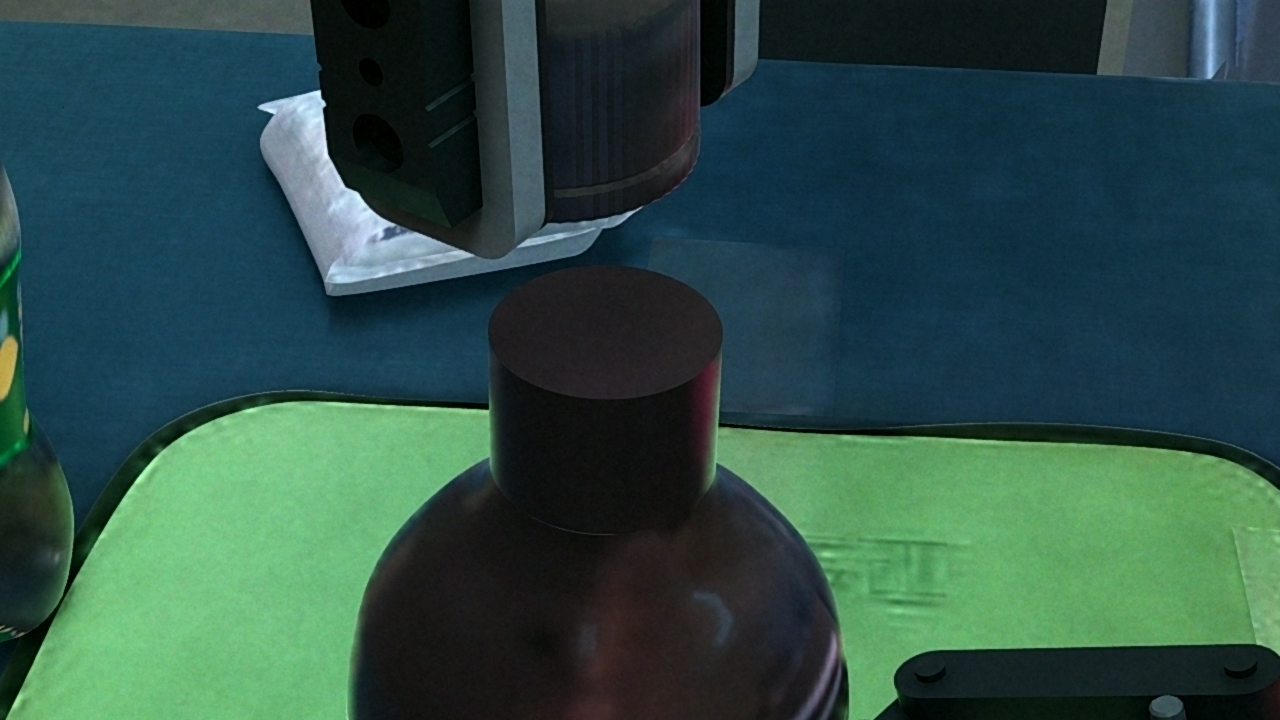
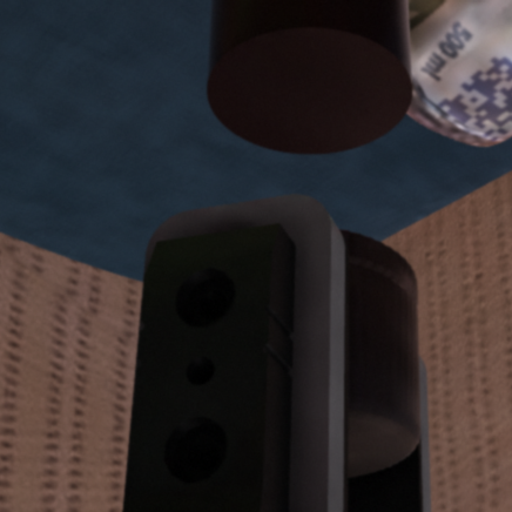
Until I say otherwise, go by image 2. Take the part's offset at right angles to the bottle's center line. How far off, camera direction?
5.8 mm too far from the camera.
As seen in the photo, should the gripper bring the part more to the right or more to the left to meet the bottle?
It should bring it more to the right.
